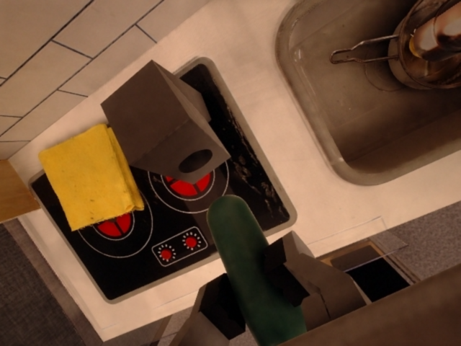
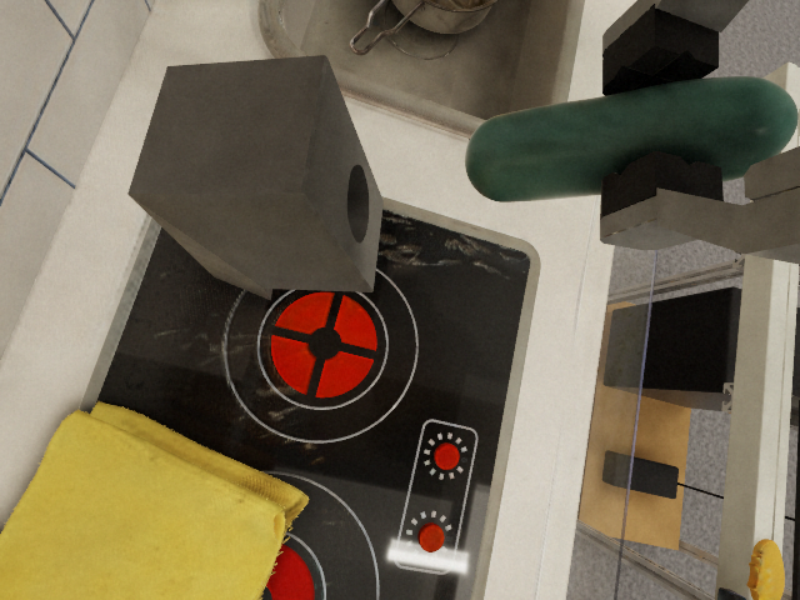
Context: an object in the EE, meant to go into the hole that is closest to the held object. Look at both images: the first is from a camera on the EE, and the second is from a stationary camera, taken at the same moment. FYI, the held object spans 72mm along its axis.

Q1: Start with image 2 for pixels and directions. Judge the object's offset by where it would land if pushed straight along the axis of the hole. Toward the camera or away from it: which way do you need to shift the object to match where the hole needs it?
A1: Away
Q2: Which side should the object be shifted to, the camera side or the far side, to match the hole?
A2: The far side, 9.6 mm.
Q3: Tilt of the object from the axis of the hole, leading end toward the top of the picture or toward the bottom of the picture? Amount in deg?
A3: down, 5 degrees
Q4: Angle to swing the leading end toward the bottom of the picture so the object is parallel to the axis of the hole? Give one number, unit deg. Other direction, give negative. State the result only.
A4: -5
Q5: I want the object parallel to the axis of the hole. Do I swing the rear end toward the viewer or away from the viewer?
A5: away
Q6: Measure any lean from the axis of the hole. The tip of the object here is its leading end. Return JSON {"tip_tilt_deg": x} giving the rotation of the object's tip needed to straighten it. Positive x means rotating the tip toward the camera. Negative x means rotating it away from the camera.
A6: {"tip_tilt_deg": 13}
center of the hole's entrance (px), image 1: (196, 161)
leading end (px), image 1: (220, 198)
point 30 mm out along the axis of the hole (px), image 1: (218, 198)
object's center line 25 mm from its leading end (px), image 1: (240, 240)
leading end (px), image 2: (466, 163)
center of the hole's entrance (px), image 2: (359, 203)
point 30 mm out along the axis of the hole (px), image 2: (450, 203)
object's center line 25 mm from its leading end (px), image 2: (560, 151)
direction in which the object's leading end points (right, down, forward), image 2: [-0.91, -0.01, 0.41]
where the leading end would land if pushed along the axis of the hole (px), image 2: (348, 165)
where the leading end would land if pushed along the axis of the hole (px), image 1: (191, 151)
